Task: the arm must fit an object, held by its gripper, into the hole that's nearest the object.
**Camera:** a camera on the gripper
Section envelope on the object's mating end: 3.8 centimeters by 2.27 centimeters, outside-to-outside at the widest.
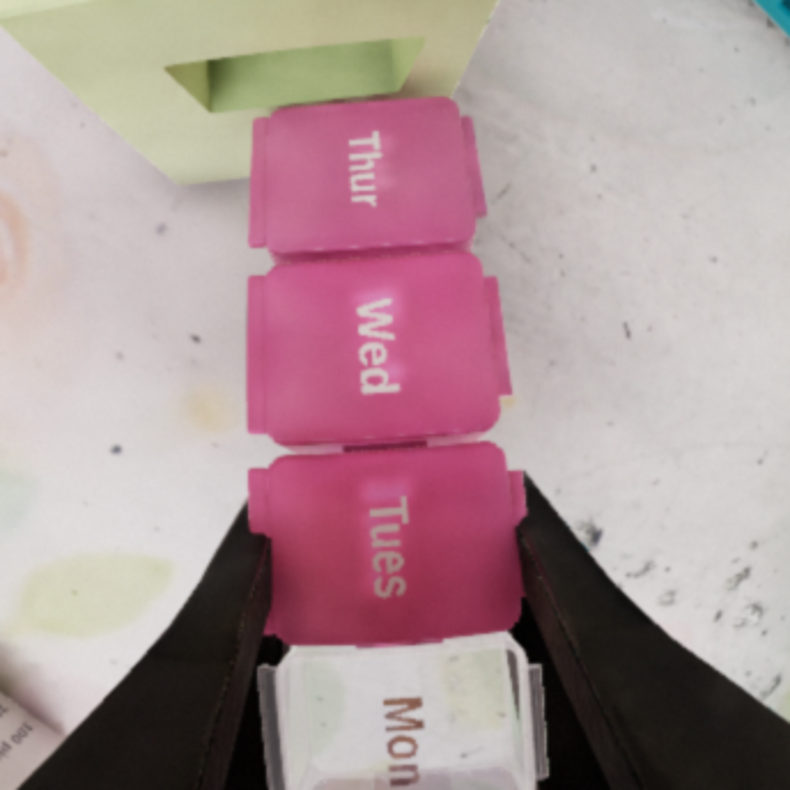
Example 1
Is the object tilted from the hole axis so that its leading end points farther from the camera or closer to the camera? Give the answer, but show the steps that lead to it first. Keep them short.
If it were straight, the object would be seen about 74° from end-on
It's seen about 57° from end-on
Its rear end leans 74 - 57 = 17° closer to the camera, so its leading end points farther from the camera
Final answer: Farther

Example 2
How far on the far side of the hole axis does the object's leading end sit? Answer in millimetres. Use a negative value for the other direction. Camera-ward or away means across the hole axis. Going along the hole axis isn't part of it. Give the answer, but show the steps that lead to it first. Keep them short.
Leading end at (365, 134), hole at (298, 78)
Gap along the axis ≈ 5.3 mm
Pushed straight in, it lands at (361, 108)
Its miss has a component of 37.1 px farther from the camera
Scale that way ≈ 1.93 px/mm
Offset = 37.1 / 1.93 = 19.2 mm
Final answer: 19.2

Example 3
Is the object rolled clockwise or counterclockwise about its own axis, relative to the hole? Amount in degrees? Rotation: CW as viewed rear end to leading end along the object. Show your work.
Across its leading end, its midline runs from (279, 141) to (451, 128)
Matched to the hole, that would run from (278, 138) to (450, 131)
So it's rolled about 3° counterclockwise
Final answer: Counterclockwise, 3 degrees

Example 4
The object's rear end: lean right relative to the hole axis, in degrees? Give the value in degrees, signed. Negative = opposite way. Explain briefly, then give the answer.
Leading end at (365, 134)
50 mm back along its center line: (384, 406)
If it were straight, that would be at (402, 404)
The difference has a component of 20.8 px left
At about 6.0 px/mm, that's 20.8 / 6.0 = 3.5 mm
Its rear end leans asin(3.5 / 50) = 4° that way, so its leading end points right
Final answer: -4
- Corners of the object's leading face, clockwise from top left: (269, 106), (455, 92), (447, 159), (288, 171)
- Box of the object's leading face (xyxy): [269, 92, 455, 171]
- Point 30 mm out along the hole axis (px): (320, 265)
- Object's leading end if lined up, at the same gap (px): (302, 109)
